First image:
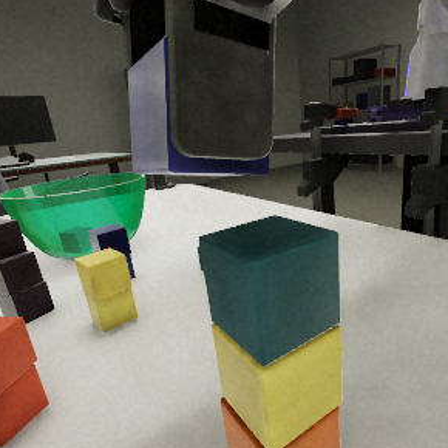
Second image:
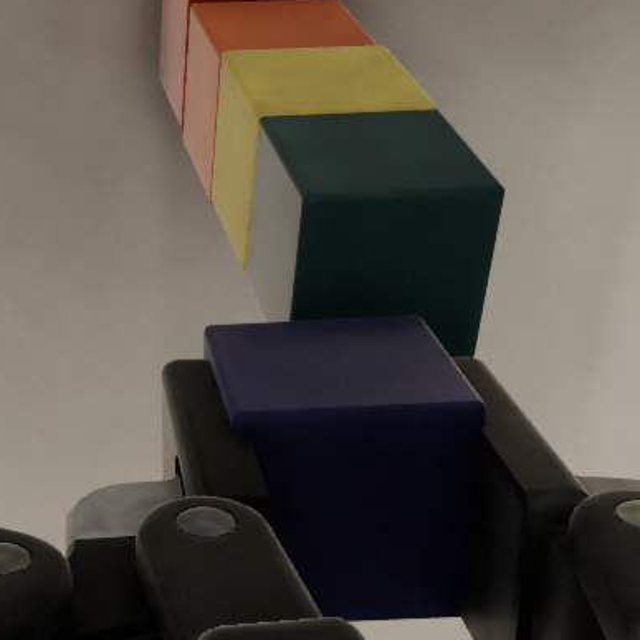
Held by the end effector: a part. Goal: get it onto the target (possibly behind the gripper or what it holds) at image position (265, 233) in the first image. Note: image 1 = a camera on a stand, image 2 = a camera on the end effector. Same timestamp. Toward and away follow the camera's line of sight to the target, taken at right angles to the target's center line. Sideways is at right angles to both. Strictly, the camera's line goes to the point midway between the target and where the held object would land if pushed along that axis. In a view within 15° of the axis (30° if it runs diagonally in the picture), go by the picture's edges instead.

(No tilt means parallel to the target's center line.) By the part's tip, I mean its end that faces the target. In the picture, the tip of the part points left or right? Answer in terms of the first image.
left
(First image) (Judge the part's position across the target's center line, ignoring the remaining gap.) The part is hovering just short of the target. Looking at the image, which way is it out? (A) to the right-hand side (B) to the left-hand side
B
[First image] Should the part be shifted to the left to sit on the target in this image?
No
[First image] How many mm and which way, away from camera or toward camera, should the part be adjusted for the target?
7.6 mm toward the camera.
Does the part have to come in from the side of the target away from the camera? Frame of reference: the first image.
Yes
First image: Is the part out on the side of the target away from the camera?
Yes
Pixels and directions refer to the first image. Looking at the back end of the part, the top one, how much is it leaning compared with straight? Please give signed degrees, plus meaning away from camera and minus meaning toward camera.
+8.8°
